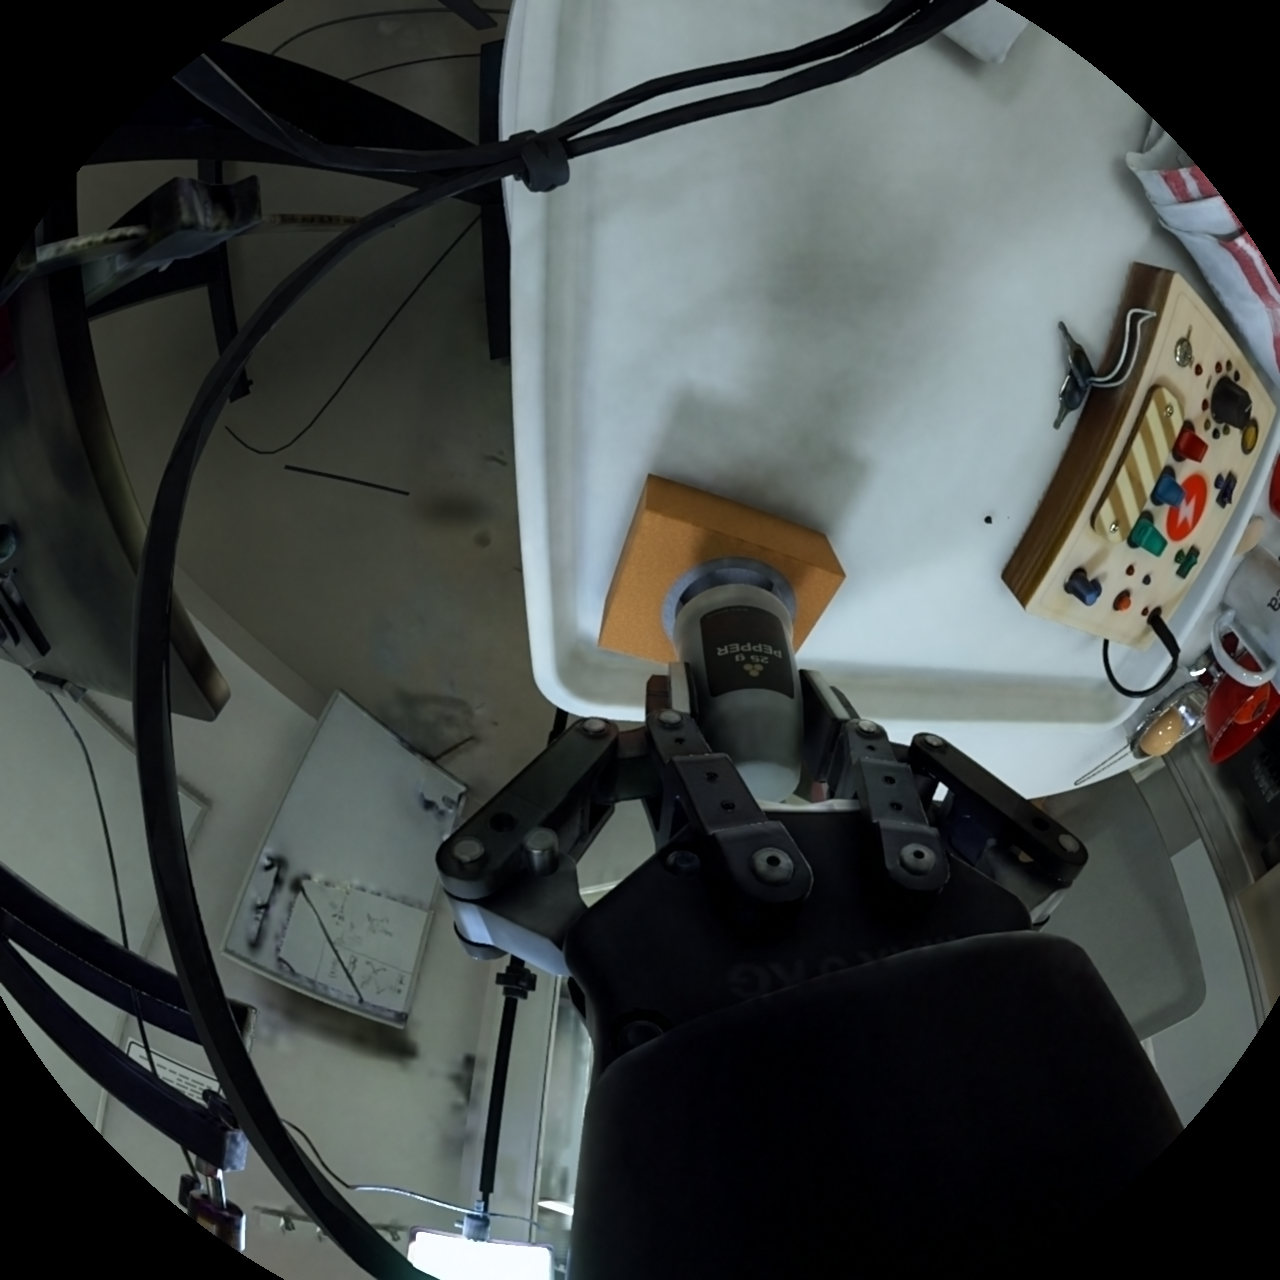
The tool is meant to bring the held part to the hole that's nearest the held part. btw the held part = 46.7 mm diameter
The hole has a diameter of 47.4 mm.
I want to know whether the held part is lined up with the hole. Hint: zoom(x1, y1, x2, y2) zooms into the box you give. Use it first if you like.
zoom(510, 410, 970, 870)
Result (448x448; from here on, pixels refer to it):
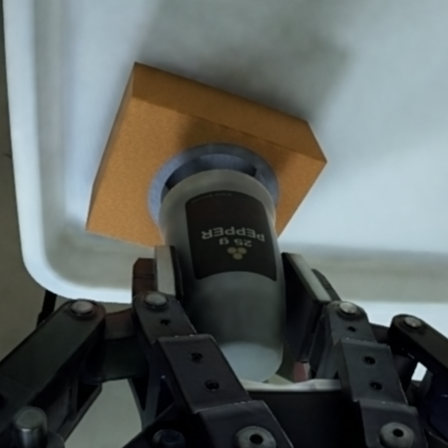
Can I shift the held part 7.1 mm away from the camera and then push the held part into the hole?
Yes. It's already straight, so go ahead.
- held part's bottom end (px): x=216, y=216
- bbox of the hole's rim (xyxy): [160, 154, 267, 239]
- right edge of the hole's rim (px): x=267, y=191
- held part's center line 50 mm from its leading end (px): x=229, y=316
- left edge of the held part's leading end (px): x=158, y=225
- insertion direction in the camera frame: [0.05, -0.65, 0.76]
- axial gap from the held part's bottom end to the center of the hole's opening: 19.9 mm
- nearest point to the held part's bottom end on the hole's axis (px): x=218, y=230
